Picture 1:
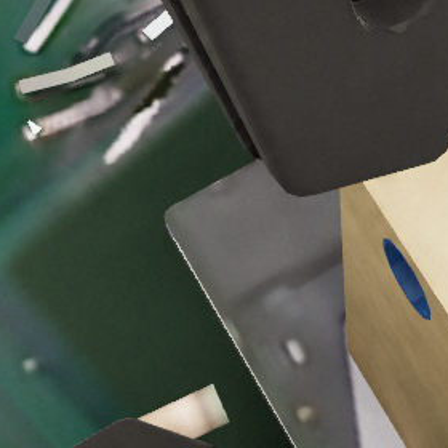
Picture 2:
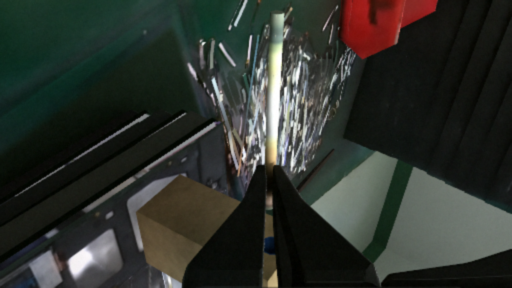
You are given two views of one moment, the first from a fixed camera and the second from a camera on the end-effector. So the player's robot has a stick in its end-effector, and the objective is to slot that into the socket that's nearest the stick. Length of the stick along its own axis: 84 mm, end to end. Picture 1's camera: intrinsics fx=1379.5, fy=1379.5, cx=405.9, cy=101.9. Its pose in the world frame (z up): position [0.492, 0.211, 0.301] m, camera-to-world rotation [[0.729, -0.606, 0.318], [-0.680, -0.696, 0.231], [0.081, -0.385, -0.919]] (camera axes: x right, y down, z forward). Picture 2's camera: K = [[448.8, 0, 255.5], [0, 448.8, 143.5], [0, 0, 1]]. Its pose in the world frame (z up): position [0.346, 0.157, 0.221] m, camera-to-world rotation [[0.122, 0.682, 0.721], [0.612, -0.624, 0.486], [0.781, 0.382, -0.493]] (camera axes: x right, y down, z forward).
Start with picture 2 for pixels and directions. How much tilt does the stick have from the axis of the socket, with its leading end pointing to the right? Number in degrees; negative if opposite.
0
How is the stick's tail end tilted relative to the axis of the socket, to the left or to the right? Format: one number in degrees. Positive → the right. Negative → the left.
0
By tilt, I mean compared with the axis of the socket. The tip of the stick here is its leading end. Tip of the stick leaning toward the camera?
Yes
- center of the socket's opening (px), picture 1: (406, 279)
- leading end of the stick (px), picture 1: (221, 402)
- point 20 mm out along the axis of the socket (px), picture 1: (259, 361)
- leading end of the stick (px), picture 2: (268, 206)
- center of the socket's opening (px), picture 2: (272, 245)
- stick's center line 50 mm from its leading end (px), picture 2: (273, 102)
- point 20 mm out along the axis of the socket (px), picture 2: (273, 215)
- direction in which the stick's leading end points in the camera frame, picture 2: [-0.02, 0.86, 0.52]
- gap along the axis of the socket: 0.026 m
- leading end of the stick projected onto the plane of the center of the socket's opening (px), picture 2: (266, 245)
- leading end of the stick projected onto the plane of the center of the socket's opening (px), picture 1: (412, 294)
